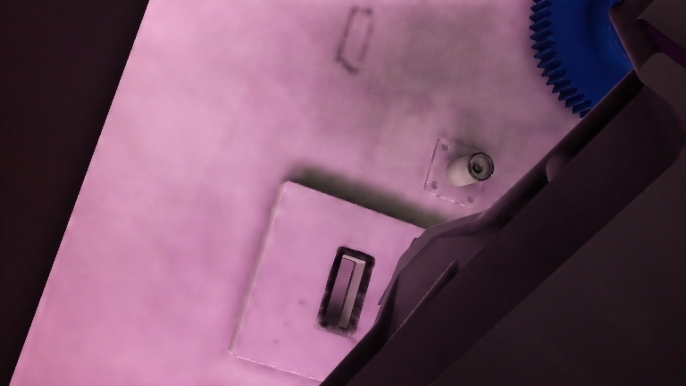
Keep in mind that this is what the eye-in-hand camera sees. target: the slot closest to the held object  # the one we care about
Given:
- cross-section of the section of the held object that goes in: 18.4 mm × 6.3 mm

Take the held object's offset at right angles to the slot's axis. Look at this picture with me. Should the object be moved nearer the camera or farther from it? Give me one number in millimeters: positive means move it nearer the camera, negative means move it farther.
+4.3 mm

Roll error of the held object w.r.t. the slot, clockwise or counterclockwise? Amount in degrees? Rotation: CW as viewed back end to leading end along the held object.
clockwise, 13°
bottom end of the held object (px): (406,277)
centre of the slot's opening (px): (345,291)
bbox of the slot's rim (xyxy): [323, 253, 367, 329]
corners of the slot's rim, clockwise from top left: (343,253), (367,261), (347,329), (323,321)
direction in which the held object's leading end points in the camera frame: [-0.27, 0.07, 0.96]

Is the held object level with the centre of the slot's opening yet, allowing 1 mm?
no
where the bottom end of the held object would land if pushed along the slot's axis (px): (360,276)
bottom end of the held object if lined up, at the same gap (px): (389,294)
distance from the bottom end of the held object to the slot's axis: 6.0 mm
